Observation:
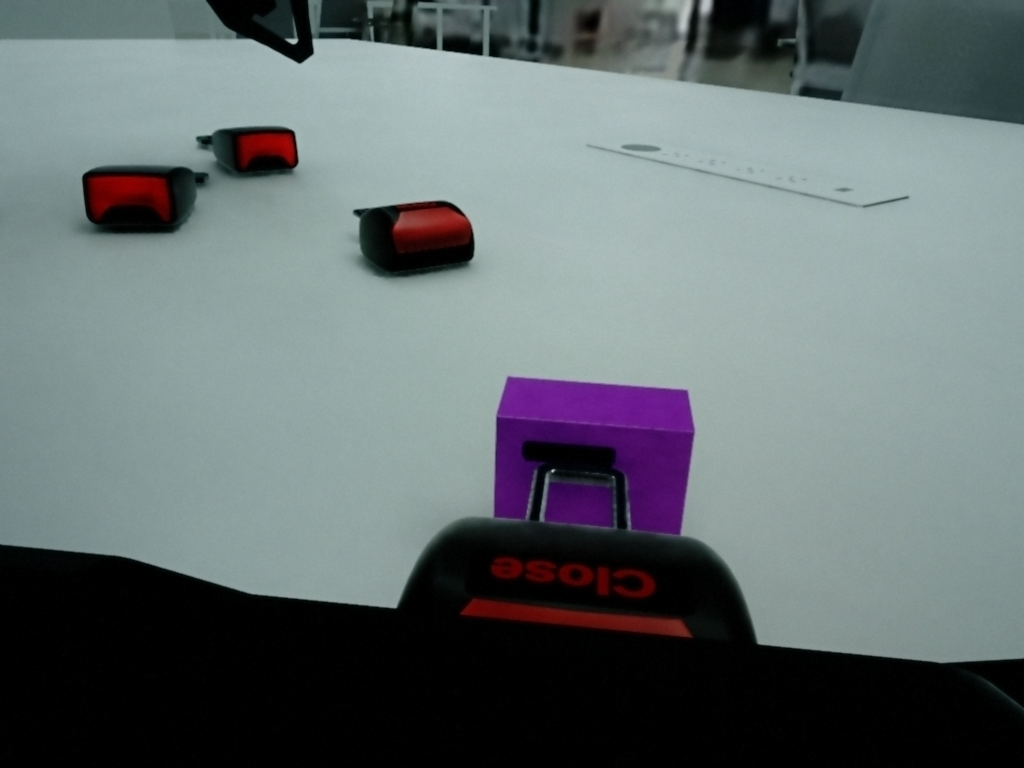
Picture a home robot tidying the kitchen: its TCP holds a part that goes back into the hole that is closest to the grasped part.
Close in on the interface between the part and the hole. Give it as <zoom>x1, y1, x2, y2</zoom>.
<zoom>440, 360, 840, 760</zoom>
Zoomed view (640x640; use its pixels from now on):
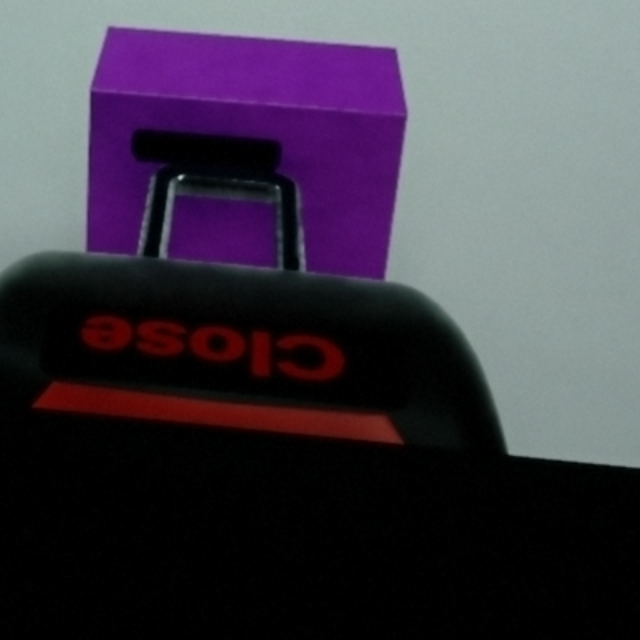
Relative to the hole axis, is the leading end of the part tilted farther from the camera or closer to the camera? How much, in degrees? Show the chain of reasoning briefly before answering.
If it were straight, the part would be seen about 30° from end-on
It's seen about 26° from end-on
Its back end leans 30 - 26 = 4° closer to the camera, so its leading end points farther from the camera
Final answer: 4° farther
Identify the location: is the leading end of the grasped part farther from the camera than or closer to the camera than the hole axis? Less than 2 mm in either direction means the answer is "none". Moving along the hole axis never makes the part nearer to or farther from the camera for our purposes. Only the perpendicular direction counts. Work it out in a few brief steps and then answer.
Leading end at [225, 175], hole at [205, 150]
Gap along the axis ≈ 18.2 mm
Pushed straight in, it lands at [230, 112]
Its miss has a component of 40.3 px closer to the camera
Scale that way ≈ 5.89 px/mm
Offset = 40.3 / 5.89 = 6.8 mm
Final answer: Closer
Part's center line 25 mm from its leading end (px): [220, 268]
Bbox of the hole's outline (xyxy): [131, 128, 282, 172]
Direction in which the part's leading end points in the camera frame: [0.10, -0.35, 0.93]
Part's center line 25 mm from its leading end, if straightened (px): [217, 281]
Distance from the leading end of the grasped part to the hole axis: 7.5 mm
